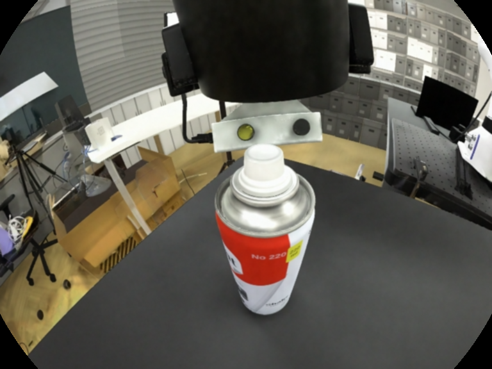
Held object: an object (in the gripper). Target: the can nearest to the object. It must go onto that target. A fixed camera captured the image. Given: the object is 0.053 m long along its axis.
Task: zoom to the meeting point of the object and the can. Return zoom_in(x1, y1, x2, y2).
zoom_in(150, 0, 430, 280)
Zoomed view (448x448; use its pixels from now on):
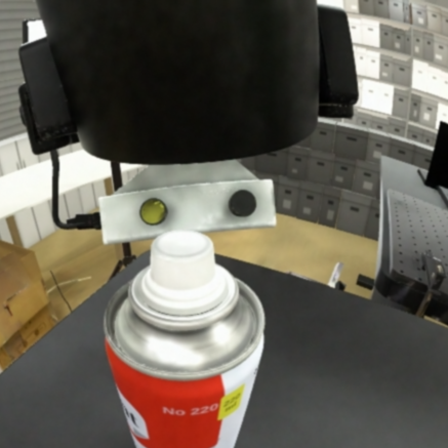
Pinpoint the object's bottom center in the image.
(196, 113)
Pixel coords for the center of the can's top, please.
(182, 242)
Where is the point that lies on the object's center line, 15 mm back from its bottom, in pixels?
(187, 49)
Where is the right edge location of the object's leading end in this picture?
(309, 110)
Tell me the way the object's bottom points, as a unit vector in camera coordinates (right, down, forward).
[0.18, 0.62, 0.76]
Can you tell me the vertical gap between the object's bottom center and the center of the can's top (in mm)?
33.1
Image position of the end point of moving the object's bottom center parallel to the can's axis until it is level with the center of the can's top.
(199, 240)
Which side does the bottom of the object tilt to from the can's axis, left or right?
right
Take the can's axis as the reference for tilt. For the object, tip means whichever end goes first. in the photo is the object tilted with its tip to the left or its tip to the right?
right
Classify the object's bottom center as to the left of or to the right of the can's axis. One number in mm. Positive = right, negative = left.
+4.6
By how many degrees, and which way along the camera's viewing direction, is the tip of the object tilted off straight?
13° away from the camera
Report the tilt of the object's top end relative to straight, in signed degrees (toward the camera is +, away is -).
+13°
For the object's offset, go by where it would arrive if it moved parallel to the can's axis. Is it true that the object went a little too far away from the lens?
Yes
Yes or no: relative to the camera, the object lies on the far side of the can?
Yes
